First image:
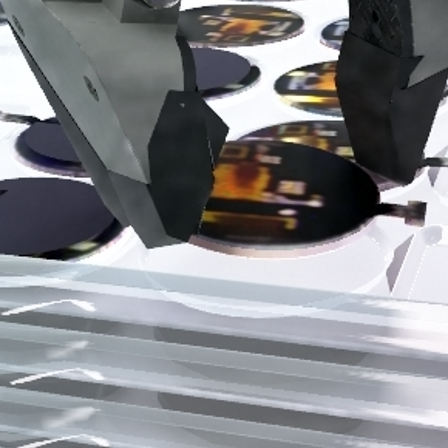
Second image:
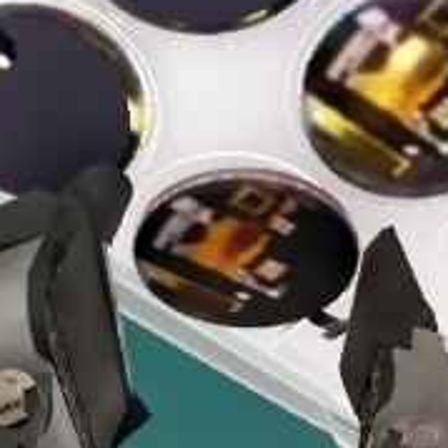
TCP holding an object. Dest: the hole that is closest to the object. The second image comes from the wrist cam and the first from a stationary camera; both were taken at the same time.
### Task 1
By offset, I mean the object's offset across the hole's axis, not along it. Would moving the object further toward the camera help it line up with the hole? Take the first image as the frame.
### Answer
Yes

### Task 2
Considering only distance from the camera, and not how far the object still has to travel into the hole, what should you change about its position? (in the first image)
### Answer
Move it closer to the camera

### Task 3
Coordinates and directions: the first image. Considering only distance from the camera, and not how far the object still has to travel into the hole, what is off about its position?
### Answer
It is too far from the camera

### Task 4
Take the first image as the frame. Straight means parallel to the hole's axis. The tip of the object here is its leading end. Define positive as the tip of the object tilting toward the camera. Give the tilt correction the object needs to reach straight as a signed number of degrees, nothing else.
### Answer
5

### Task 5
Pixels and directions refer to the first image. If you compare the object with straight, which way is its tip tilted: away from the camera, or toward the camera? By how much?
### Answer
Away from the camera, 5 degrees

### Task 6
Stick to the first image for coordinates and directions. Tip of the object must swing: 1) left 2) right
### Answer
2

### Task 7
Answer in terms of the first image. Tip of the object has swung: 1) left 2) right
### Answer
1
